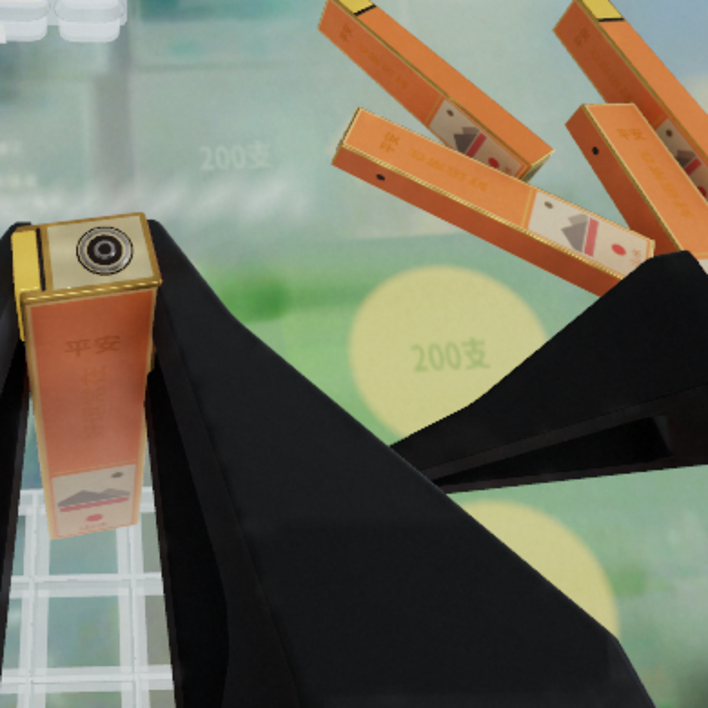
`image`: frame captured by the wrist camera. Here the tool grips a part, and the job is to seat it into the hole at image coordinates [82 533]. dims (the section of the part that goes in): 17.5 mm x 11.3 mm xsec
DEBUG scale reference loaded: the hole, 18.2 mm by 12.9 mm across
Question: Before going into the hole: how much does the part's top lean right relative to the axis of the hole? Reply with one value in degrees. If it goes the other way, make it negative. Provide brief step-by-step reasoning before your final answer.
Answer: Bottom at (90, 500)
50 mm back along its center line: (88, 374)
If it were straight, that would be at (90, 429)
The difference has a component of 3.0 px left
At about 6.7 px/mm, that's 3.0 / 6.7 = 0.4 mm
Its top leans asin(0.4 / 50) = 0° that way
Answer: 0
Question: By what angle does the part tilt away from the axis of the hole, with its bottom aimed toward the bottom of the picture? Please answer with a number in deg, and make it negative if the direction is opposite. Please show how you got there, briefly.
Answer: Bottom at (90, 500)
50 mm back along its center line: (88, 374)
If it were straight, that would be at (90, 429)
The difference has a component of 55.4 px toward the top of the picture
At about 7.3 px/mm, that's 55.4 / 7.3 = 7.6 mm
Its top leans asin(7.6 / 50) = 9° that way, so its bottom points toward the bottom of the picture
Answer: 9
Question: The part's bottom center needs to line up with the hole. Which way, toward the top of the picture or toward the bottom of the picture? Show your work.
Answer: Bottom at (90, 500), hole at (82, 533)
Gap along the axis ≈ 3.7 mm
Pushed straight in, it lands at (90, 504)
Its miss has a component of 29.2 px toward the top of the picture
Scale that way ≈ 6.07 px/mm
Offset = 29.2 / 6.07 = 4.8 mm
Answer: down
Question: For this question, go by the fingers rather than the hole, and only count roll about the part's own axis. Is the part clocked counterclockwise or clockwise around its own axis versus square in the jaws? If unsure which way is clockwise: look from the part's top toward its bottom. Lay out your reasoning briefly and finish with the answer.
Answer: Across its bottom, its midline runs from (46, 507) to (134, 492)
Square in the fingers, that would run from (46, 501) to (134, 499)
So it's rolled about 8° counterclockwise
Answer: counterclockwise
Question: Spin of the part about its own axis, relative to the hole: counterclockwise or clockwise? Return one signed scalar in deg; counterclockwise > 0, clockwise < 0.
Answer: 7
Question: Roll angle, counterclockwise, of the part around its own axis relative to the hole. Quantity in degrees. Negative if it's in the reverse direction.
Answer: 7
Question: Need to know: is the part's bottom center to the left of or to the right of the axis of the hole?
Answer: right
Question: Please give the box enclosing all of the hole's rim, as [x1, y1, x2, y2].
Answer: [35, 492, 131, 576]
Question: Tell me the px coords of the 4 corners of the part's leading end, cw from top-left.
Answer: (44, 476), (129, 462), (139, 525), (49, 541)
